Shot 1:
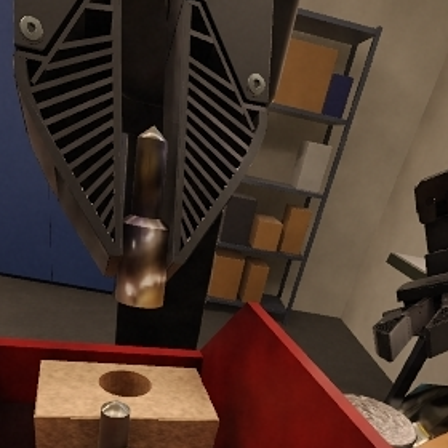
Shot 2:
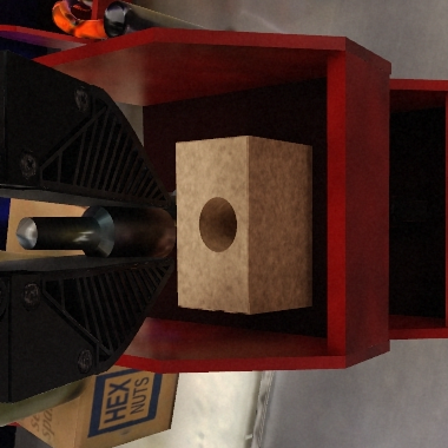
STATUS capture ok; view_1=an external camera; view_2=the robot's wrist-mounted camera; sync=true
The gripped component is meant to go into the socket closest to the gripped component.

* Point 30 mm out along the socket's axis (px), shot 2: (141, 223)
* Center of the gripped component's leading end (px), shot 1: (139, 301)
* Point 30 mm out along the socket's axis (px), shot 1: (132, 297)
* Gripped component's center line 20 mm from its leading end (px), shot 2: (101, 233)
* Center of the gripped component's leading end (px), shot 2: (157, 233)
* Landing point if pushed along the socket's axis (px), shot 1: (132, 377)
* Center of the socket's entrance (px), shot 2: (217, 224)
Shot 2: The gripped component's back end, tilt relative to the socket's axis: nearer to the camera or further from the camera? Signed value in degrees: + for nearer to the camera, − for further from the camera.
6
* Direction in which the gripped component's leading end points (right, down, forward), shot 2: [0.49, -0.06, 0.87]
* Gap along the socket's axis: 27 mm
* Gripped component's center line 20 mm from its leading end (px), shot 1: (145, 231)
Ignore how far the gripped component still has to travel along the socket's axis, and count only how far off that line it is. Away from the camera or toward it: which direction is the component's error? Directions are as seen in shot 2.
Toward the camera.
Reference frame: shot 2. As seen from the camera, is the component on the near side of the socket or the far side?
near
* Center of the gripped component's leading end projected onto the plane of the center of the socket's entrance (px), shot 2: (226, 233)
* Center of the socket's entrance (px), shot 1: (125, 383)
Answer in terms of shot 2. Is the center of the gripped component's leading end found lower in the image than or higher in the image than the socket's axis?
Lower
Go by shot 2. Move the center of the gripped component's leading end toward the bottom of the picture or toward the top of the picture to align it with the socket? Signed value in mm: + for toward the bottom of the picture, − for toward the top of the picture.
-3
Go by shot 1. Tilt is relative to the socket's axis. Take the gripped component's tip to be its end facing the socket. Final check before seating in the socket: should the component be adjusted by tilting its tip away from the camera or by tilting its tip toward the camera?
It should be adjusted by tilting its tip 6° away from the camera.
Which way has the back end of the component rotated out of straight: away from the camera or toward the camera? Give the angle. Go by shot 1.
Away from the camera, 6°
